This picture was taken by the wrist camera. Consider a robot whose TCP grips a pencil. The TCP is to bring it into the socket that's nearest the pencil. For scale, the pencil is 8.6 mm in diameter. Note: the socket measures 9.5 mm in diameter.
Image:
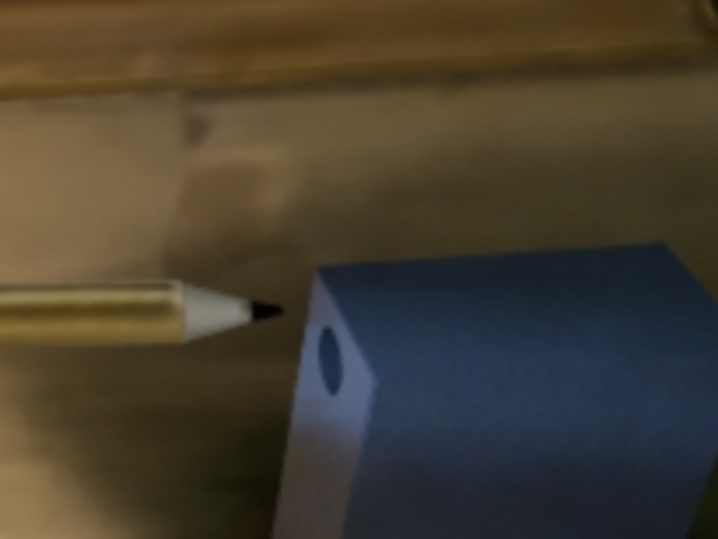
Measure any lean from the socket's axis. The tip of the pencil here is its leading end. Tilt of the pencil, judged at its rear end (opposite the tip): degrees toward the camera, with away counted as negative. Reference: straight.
-6°

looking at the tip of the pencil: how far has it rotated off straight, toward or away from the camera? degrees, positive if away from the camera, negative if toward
-6°

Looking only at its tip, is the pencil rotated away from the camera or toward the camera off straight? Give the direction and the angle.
Toward the camera, 6°

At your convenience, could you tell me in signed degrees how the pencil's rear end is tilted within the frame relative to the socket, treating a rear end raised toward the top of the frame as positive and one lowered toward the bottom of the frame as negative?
+3°

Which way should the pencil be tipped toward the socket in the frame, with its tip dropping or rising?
rising

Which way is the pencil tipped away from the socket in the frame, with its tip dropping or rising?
dropping

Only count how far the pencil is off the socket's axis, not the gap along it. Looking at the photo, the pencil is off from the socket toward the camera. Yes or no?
No

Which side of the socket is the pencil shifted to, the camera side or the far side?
The far side, 2.3 mm.

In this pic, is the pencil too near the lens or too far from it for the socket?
Too far

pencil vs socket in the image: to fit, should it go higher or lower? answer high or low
low

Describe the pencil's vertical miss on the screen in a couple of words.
Too far up

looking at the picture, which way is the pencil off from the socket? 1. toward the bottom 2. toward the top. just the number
2
